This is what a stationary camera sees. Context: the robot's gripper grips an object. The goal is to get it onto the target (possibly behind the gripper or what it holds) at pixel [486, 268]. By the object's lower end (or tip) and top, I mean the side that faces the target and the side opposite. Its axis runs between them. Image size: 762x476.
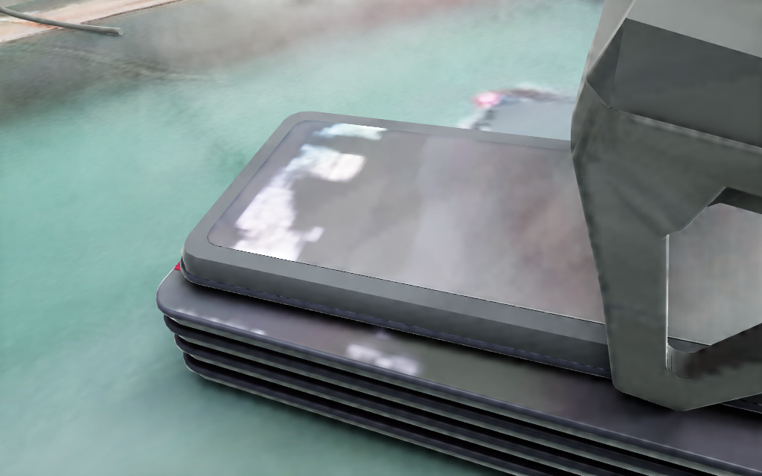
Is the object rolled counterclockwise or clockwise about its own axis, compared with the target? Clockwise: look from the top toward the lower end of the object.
counterclockwise

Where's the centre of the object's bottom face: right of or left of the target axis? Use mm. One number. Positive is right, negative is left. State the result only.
+5.8

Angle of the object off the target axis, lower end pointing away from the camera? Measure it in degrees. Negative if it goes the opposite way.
+1

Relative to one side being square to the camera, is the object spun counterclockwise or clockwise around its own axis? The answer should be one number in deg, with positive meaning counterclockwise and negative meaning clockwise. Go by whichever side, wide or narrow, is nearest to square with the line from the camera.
-10

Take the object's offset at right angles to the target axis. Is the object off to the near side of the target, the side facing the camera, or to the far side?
far

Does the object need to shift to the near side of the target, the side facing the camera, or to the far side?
near
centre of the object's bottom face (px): (510, 237)
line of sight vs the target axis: 45 degrees
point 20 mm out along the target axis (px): (488, 208)
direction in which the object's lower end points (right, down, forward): [0.10, 0.73, 0.68]
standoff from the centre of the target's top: 2.7 mm
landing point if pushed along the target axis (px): (510, 244)
